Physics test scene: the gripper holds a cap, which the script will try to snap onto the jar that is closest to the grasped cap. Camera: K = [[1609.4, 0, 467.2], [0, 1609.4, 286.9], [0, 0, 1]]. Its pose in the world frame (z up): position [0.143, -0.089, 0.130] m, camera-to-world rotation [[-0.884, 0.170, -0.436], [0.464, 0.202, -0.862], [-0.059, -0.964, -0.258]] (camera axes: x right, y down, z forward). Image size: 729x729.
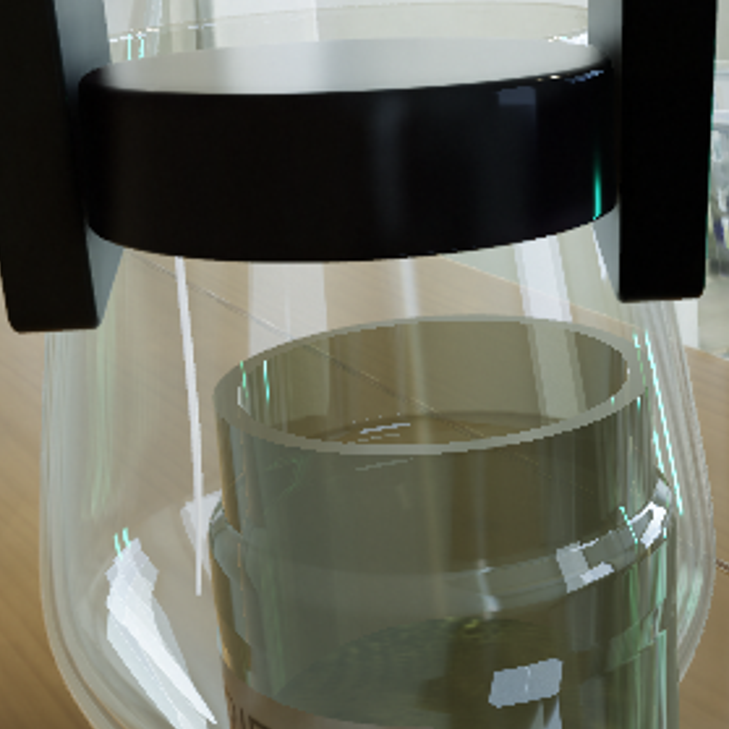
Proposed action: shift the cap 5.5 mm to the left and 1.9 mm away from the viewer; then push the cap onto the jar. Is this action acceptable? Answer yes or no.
No. That move goes the wrong way. Shift the cap 5.5 mm to the right and 1.9 mm away from the viewer. Then slide it straight on.

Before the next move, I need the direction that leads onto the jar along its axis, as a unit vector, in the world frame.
[0.00, 0.00, -1.00]

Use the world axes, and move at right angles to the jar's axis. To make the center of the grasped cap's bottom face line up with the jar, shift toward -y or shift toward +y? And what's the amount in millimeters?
0.5 mm +y

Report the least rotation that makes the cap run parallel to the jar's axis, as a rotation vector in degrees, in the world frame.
[0, 2, 0]

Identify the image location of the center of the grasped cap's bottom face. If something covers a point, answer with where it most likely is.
(356, 205)

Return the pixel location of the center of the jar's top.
(433, 375)

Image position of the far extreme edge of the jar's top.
(425, 315)

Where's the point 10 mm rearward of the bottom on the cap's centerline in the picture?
(350, 86)

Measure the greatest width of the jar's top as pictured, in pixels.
438

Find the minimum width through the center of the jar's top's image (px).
137

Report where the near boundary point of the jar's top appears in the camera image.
(443, 453)

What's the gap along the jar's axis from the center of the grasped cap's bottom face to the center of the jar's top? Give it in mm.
16.1 mm

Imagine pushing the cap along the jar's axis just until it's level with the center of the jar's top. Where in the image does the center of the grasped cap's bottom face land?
(370, 387)

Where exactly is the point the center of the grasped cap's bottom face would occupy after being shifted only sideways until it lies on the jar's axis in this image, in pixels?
(421, 196)
